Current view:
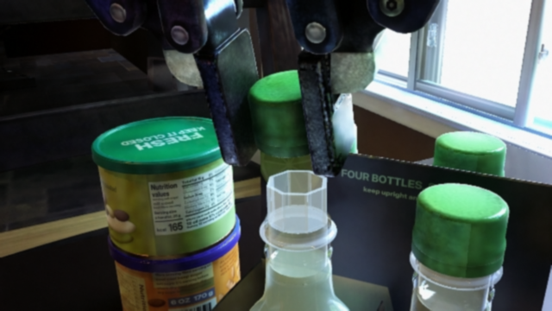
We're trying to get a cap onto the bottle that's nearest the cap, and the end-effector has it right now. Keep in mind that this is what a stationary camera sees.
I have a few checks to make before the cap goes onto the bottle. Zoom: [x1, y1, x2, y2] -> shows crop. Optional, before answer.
[190, 60, 400, 270]
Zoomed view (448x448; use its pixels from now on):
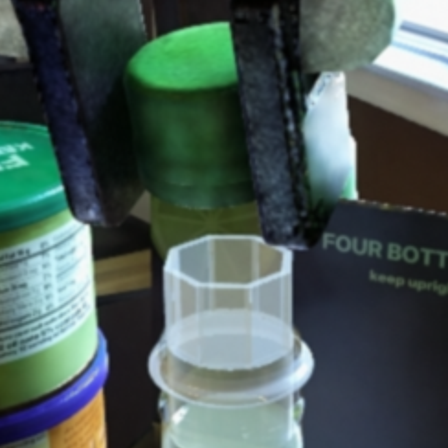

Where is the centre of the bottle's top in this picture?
(228, 260)

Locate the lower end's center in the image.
(224, 162)

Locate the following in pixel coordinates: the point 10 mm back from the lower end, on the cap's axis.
(215, 102)

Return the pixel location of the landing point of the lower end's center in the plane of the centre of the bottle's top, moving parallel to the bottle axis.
(226, 260)

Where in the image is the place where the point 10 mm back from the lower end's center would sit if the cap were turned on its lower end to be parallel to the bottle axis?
(223, 97)

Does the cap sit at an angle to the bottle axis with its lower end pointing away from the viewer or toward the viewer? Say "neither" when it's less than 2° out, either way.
Away

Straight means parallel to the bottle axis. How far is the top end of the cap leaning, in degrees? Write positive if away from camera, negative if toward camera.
-11°

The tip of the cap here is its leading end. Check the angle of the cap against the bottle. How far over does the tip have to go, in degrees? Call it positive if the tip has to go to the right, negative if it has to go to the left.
-7°

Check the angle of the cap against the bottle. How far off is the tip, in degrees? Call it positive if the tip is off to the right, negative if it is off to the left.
+7°
